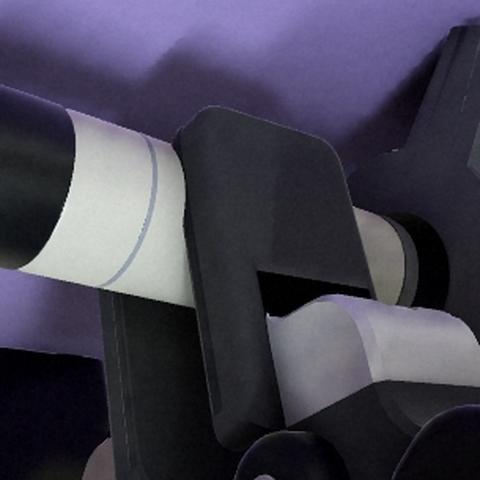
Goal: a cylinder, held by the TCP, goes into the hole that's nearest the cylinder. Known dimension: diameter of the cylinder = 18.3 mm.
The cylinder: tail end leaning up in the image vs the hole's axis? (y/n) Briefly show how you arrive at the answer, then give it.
Leading end at [372, 279]
50 mm back along its center line: [44, 189]
If it were straight, that would be at [48, 214]
The difference has a component of 24.4 px up in the image
At about 9.5 px/mm, that's 24.4 / 9.5 = 2.6 mm
Its tail end leans asin(2.6 / 50) = 3° that way, so its leading end points down in the image
Answer: yes

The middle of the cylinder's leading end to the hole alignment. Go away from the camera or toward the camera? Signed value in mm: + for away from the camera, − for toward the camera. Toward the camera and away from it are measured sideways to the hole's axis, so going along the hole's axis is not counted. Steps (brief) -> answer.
Leading end at [372, 279], hole at [392, 281]
Gap along the axis ≈ 1.3 mm
Pushed straight in, it lands at [378, 281]
Its miss has a component of 13.9 px away from the camera
Scale that way ≈ 5.24 px/mm
Offset = 13.9 / 5.24 = 2.7 mm
Answer: -2.7

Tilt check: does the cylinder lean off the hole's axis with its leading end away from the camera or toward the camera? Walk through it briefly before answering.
If it were straight, the cylinder would be seen about 43° from end-on
It's seen about 46° from end-on
Its tail end leans 46 - 43 = 3° away from the camera, so its leading end points toward the camera
Answer: toward

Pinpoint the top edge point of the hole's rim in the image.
[405, 212]

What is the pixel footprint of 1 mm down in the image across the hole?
7.1

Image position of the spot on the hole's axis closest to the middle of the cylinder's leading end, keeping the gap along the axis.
[386, 280]
